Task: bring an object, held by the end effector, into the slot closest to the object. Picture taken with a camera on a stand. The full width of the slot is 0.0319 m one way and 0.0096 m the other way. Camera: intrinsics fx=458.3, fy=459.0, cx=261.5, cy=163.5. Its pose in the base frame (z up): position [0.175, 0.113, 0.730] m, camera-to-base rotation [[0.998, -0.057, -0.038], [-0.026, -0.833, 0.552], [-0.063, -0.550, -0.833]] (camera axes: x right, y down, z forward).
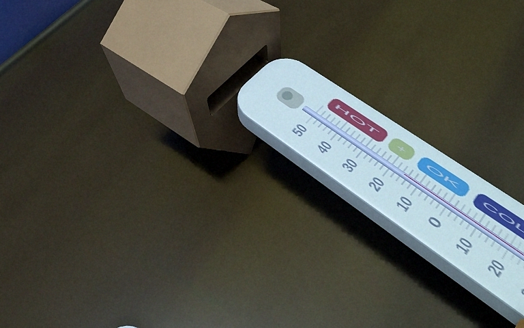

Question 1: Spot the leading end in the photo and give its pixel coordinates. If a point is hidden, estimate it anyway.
(254,81)
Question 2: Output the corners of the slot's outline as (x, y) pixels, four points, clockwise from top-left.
(206,98), (266,43), (268,63), (210,117)
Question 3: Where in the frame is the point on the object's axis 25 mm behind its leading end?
(309,119)
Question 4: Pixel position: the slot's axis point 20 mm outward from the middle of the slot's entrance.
(284,105)
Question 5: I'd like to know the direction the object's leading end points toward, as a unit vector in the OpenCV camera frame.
[-0.76, -0.57, 0.30]
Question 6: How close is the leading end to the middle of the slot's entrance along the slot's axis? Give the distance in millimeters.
2.9 mm
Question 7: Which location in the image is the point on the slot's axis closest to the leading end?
(245,83)
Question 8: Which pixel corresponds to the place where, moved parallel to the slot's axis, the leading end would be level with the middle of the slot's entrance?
(248,77)
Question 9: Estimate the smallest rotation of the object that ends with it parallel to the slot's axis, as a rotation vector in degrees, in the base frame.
[-4, -5, 1]
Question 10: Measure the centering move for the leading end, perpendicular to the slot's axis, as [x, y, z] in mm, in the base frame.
[-3.0, -3.5, 3.0]
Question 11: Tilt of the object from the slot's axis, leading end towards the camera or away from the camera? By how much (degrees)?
4.4° towards
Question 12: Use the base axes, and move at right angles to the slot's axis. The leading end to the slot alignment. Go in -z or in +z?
+z
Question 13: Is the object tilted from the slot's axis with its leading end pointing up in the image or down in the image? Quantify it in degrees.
4.7° up
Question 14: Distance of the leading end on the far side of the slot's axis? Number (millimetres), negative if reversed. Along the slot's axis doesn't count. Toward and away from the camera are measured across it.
5.0
